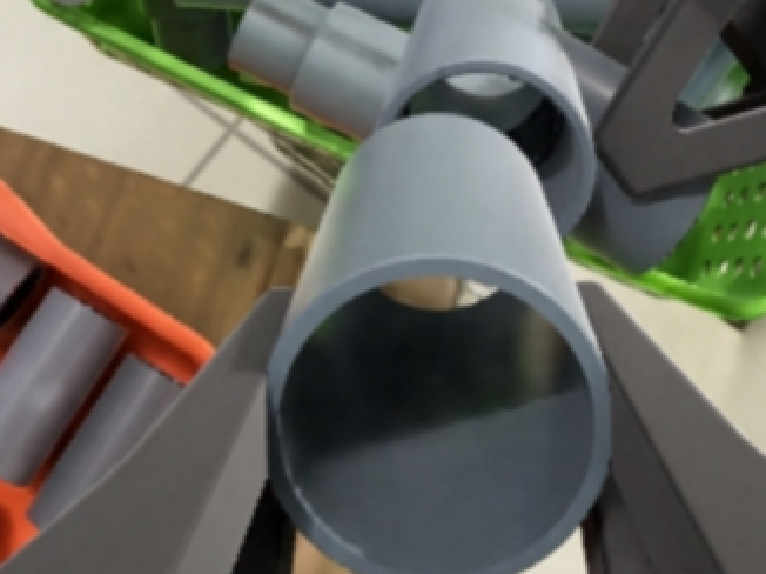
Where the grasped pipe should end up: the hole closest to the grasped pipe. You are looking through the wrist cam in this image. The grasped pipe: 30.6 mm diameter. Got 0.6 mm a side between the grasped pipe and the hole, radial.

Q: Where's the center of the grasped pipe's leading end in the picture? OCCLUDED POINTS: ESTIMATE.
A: (437, 218)

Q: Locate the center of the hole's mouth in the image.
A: (481, 167)

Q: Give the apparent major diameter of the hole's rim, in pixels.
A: 197 px

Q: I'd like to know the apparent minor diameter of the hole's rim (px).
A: 184 px

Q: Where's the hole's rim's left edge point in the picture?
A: (382, 157)

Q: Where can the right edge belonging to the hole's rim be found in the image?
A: (580, 177)

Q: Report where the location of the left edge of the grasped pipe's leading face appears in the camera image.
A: (330, 209)

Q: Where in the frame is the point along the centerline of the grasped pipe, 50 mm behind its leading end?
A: (436, 392)

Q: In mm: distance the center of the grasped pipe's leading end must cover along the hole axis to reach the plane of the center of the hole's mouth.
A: 24.9 mm

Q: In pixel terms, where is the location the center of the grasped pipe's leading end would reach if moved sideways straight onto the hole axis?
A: (478, 232)

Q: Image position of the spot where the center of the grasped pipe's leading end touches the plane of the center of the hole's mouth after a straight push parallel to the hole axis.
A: (446, 156)

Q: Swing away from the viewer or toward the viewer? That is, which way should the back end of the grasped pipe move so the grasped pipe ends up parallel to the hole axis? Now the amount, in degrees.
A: Away, 6°

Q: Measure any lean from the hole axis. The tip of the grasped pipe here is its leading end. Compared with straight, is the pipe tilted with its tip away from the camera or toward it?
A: It's tilted with its tip away from the camera.

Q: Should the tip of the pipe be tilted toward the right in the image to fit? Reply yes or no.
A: yes

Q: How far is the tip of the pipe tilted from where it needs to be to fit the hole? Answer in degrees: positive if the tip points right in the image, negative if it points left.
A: -3°

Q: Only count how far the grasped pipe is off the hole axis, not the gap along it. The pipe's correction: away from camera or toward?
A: Away from the camera.
